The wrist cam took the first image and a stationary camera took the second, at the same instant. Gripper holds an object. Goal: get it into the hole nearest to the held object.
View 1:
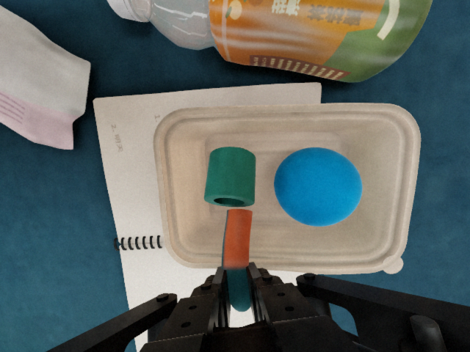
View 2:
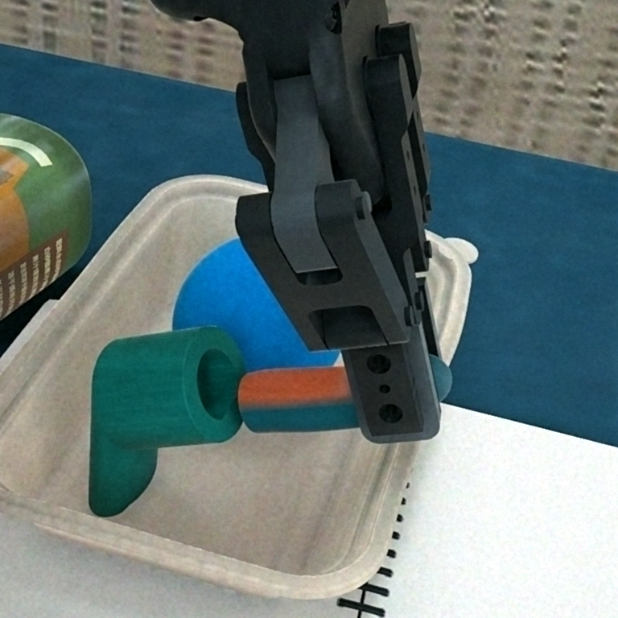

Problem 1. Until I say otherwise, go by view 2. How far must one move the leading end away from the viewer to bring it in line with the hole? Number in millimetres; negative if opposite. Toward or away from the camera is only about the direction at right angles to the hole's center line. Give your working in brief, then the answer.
View 2: leading end at [253, 402], hole at [217, 383]
View 1: leading end at [239, 210], hole at [229, 201]
Let g be the gap along the axis, d the offset away from view 2's camera, and s the offset downward in view 2
s ≈ 6.6 mm
In view 2 it looks 10.1 mm out along the axis: 0.84 g + 0.55 d - 0.01 s = 10.1
In view 1 it looks 8.4 mm across the axis (right is positive): 0.87 d - 0.5 s = 8.4
Solving: g = 3.3 mm, d = 13.4 mm
Answer: -13.4
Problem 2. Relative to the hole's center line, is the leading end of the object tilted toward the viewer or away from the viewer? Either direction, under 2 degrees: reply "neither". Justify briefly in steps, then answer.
Leading end at [253, 402]
50 mm back along its center line: [407, 388]
If it were straight, that would be at [405, 386]
The difference has a component of 1.8 px away from the viewer
At about 1.43 px/mm, that's 1.8 / 1.43 = 1.3 mm
Its tail end leans asin(1.3 / 50) = 1° that way, so its leading end points toward the viewer
Answer: neither
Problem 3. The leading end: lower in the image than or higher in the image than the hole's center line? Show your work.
Leading end at [253, 402], hole at [217, 383]
Gap along the axis ≈ 3.3 mm
Pushed straight in, it lands at [244, 403]
Its miss has a component of 22.4 px toward the bottom of the picture
Scale that way ≈ 3.37 px/mm
Offset = 22.4 / 3.37 = 6.6 mm
Answer: lower
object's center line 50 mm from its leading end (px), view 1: [236, 289]
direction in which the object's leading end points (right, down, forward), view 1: [0.06, -0.94, 0.34]
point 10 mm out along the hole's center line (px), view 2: [246, 380]
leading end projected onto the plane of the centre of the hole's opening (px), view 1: [240, 206]
